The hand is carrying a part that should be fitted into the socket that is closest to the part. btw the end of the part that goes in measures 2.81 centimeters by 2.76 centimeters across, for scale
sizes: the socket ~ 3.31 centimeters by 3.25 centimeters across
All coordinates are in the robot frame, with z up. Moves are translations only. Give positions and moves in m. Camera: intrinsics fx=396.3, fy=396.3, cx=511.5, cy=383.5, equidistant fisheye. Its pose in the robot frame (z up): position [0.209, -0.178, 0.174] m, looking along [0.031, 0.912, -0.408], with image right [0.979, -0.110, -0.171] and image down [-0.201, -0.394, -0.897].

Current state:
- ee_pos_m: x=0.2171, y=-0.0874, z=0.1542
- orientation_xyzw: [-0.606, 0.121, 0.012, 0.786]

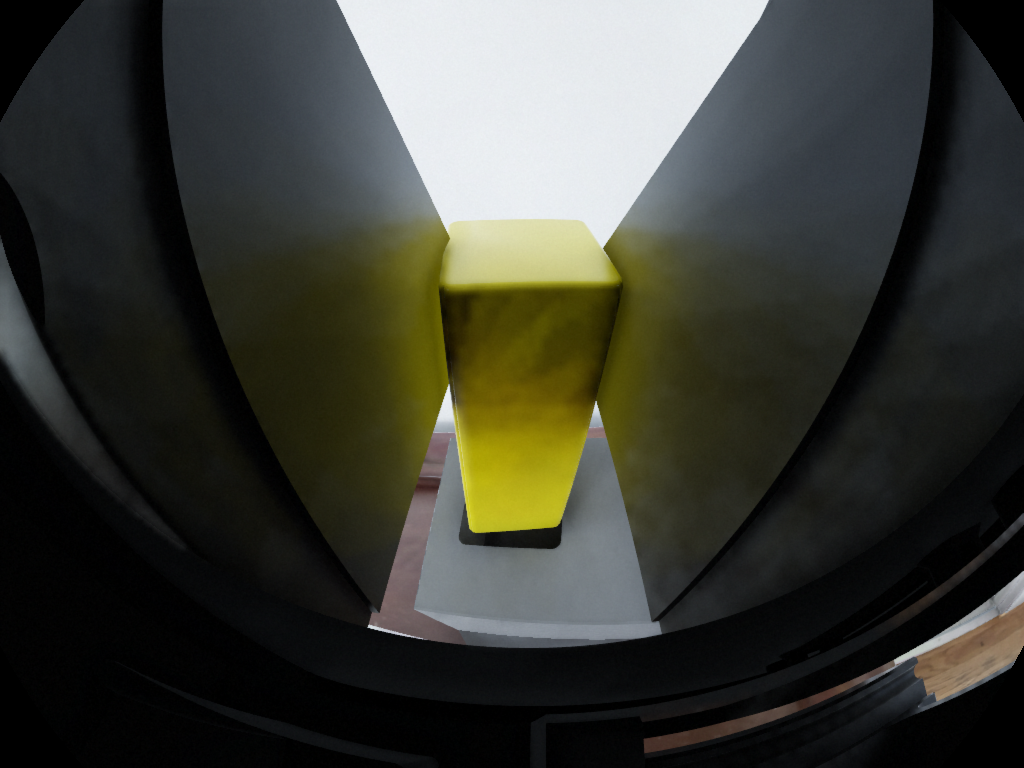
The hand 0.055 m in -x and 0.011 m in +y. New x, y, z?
x=0.1621, y=-0.0764, z=0.1542
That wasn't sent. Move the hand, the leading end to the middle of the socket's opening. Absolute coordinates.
x=0.2170, y=-0.0852, z=0.1489
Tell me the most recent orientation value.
[-0.606, 0.121, 0.012, 0.786]
